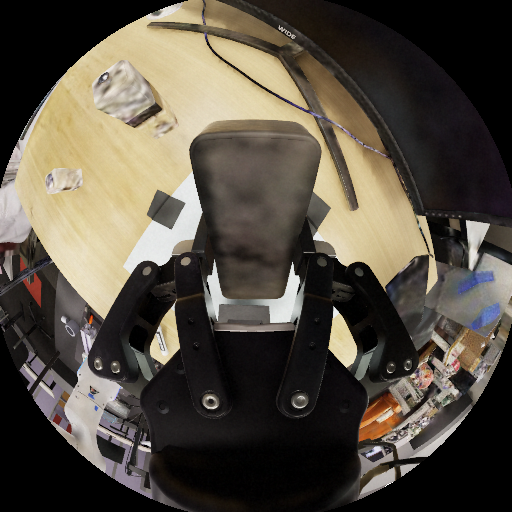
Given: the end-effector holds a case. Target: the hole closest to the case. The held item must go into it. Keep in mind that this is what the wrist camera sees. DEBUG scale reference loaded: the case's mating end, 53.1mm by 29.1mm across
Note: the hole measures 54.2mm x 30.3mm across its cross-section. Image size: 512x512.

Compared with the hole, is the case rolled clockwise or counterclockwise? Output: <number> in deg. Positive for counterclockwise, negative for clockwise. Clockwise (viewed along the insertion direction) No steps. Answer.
-1
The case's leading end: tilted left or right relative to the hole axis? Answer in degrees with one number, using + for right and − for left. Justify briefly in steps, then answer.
Leading end at (252, 285)
50 mm back along its center line: (253, 247)
If it were straight, that would be at (260, 247)
The difference has a component of 6.5 px left
At about 1.5 px/mm, that's 6.5 / 1.5 = 4.3 mm
Its rear end leans asin(4.3 / 50) = 5° that way, so its leading end points right
Answer: 5
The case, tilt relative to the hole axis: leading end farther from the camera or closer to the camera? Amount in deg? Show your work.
If it were straight, the case would be seen about 31° from end-on
It's seen about 30° from end-on
Its rear end leans 31 - 30 = 1° closer to the camera, so its leading end points farther from the camera
Answer: 1 degree farther
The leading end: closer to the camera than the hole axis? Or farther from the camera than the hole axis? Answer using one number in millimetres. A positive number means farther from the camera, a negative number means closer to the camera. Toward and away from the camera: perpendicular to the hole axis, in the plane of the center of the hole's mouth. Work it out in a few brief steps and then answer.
Leading end at (252, 285), hole at (245, 329)
Gap along the axis ≈ 131.9 mm
Pushed straight in, it lands at (244, 329)
Its miss has a component of 0.6 px closer to the camera
Scale that way ≈ 0.61 px/mm
Offset = 0.6 / 0.61 = 1.0 mm
Answer: -1.0
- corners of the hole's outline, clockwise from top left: (227, 319), (262, 320), (263, 338), (226, 337)
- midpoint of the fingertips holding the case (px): (253, 216)
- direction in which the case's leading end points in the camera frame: [-0.02, 0.64, 0.77]
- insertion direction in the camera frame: [-0.11, 0.64, 0.76]
